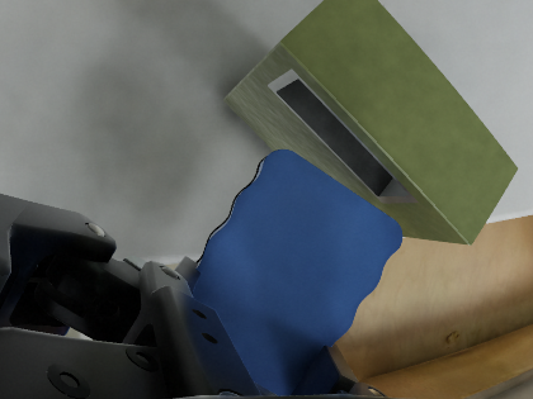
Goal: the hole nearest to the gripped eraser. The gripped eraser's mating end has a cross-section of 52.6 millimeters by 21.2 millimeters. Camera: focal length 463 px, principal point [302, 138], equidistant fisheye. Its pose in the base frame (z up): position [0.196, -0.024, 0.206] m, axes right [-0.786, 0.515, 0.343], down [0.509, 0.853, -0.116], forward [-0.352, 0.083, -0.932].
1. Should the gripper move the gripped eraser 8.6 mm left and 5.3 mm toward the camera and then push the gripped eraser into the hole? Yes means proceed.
No. Swing the gripped eraser's back end 7° left and 8° toward the camera, pivoting on its leading end. Twist it 9° clockwise, as seen from its back end. Then make that move, and guide it straight in.
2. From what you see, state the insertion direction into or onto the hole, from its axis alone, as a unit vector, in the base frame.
[-0.97, -0.25, 0.00]
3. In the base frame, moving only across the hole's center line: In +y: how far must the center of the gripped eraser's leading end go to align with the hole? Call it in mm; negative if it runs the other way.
-9.4
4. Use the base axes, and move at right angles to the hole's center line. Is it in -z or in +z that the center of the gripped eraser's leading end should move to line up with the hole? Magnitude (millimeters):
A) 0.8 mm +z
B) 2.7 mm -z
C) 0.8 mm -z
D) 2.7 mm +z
D
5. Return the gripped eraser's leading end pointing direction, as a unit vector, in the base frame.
[-0.91, -0.40, 0.09]
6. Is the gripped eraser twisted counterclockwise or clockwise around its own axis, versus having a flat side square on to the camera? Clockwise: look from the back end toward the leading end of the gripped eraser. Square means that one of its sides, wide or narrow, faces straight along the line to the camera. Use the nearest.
Clockwise
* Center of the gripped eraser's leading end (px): [339, 186]
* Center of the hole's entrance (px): [341, 143]
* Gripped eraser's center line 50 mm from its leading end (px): [256, 312]
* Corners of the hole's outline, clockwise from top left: [275, 92], [297, 77], [410, 196], [377, 196]
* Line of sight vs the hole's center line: 69°
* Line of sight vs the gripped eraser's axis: 81°
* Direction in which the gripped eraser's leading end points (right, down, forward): [0.54, -0.81, 0.20]
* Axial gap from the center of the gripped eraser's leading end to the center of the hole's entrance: 10.5 mm
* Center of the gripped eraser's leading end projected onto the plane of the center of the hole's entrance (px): [357, 163]
